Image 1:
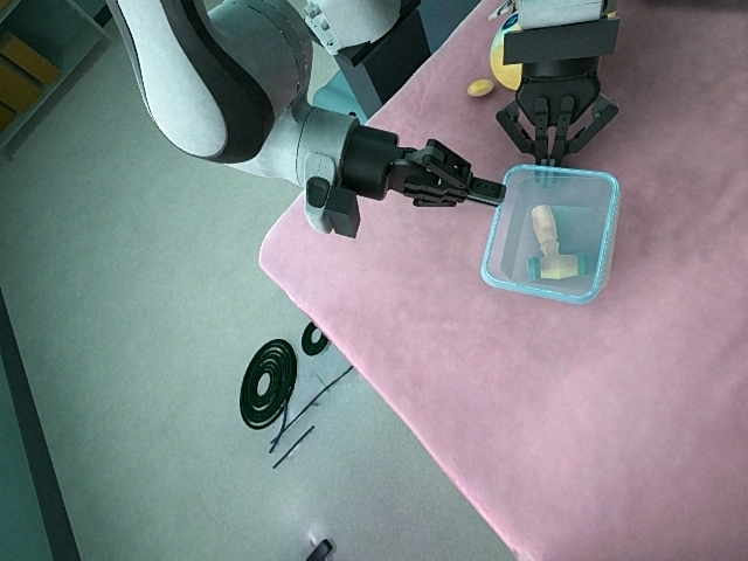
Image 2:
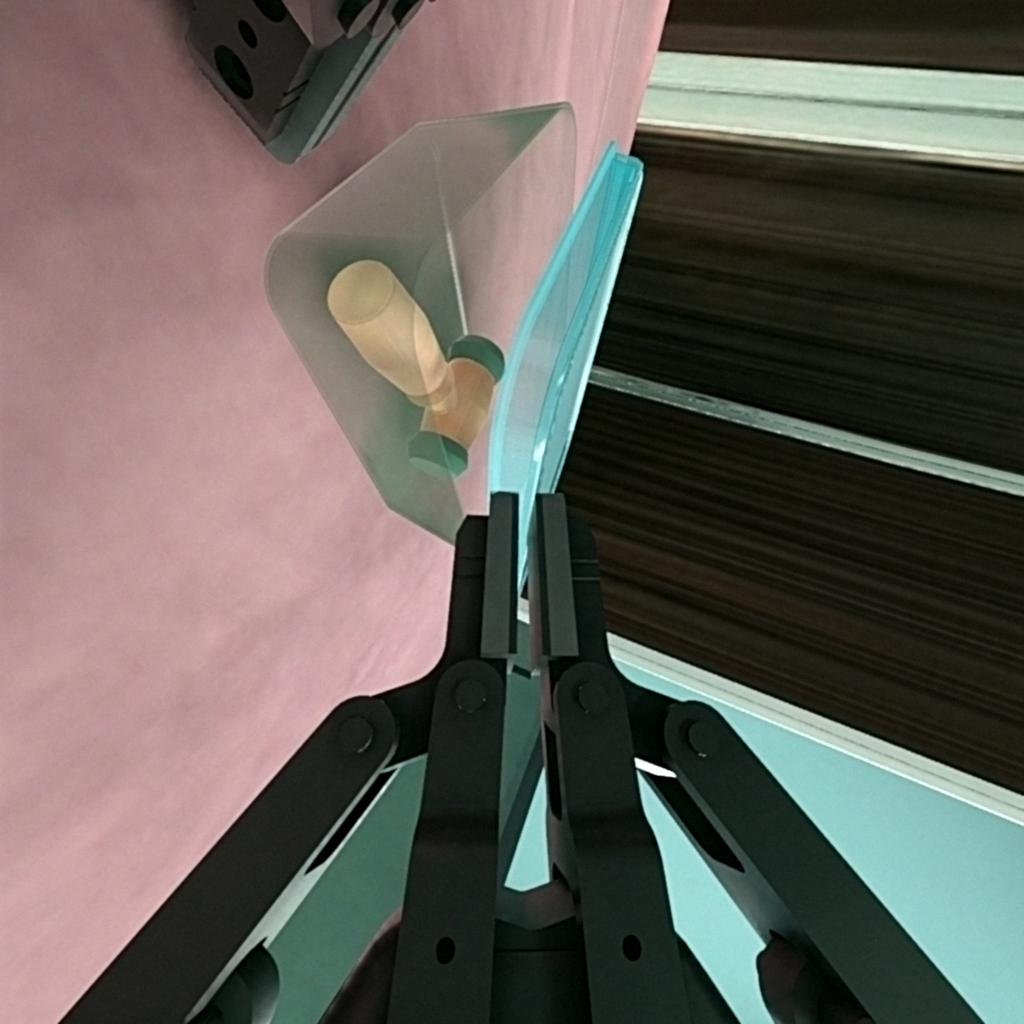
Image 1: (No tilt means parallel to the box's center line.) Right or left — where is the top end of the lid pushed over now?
It is pushed over to the right.
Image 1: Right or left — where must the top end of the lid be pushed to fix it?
It must be pushed to the left.
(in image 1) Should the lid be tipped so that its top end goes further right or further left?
left
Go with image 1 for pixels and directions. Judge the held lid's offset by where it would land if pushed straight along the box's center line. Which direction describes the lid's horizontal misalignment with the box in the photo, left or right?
Left
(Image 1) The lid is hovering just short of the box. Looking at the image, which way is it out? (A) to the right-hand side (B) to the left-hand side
B
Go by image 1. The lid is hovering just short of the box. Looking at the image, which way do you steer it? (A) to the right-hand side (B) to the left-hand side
A
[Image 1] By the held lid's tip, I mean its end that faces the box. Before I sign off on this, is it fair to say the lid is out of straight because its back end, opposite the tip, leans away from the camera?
No
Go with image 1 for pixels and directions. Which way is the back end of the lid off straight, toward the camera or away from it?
Toward the camera, by 7°.
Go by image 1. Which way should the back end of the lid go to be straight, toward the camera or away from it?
Away from the camera, by 7°.
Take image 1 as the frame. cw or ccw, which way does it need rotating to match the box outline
ccw
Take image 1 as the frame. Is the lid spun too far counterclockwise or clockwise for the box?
Clockwise
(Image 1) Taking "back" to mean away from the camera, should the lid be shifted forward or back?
back
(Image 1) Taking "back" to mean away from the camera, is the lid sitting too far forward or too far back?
too far forward
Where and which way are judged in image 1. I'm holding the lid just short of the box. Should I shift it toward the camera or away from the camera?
I should shift it away from the camera.
